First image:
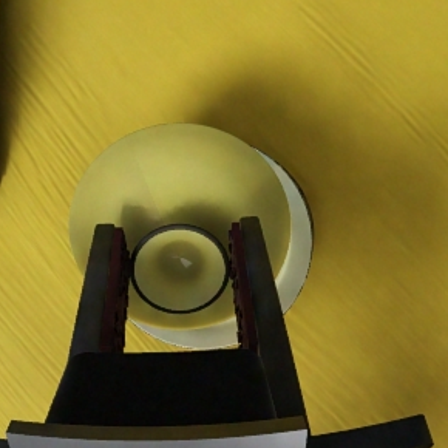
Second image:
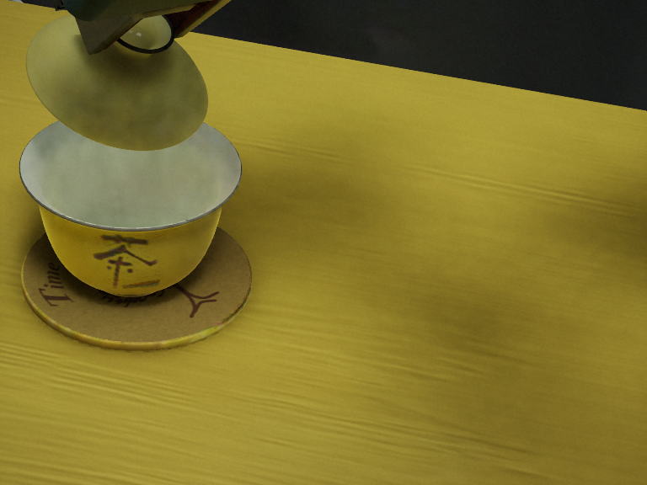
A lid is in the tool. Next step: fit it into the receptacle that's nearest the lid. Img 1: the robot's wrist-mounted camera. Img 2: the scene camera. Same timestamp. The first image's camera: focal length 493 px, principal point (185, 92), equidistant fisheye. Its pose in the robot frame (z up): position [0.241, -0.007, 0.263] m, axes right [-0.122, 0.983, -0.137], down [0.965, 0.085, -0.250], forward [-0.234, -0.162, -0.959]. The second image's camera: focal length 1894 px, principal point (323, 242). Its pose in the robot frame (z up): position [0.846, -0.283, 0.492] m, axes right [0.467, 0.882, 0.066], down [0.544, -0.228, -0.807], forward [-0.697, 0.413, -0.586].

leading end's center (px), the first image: (179, 232)
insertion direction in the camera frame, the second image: [-0.07, 0.81, 0.59]
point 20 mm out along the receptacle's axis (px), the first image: (195, 246)
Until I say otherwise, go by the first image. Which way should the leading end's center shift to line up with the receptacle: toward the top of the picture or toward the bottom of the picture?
down
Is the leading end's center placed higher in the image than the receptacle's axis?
yes
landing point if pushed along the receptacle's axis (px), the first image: (193, 230)
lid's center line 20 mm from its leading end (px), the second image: (132, 46)
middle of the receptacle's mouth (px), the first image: (201, 243)
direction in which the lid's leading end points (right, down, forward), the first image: [-0.01, -0.07, 1.00]
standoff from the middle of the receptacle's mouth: 38 mm
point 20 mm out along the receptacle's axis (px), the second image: (131, 123)
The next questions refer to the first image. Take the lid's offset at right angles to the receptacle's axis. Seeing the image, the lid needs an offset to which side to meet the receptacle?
The right
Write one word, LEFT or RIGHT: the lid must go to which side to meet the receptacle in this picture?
RIGHT
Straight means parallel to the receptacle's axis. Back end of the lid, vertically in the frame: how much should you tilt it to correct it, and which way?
18.6°, up
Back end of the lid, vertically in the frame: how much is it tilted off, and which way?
18.6°, down
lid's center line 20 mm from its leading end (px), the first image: (179, 256)
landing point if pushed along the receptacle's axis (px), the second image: (117, 161)
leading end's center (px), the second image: (117, 81)
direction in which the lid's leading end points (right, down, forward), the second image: [-0.36, 0.63, 0.69]
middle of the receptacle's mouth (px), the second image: (131, 165)
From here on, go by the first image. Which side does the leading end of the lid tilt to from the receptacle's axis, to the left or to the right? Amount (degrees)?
left, 7.9°
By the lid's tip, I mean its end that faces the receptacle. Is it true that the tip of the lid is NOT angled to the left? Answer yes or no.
no
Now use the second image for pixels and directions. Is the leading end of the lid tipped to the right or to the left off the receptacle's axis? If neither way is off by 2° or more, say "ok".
left
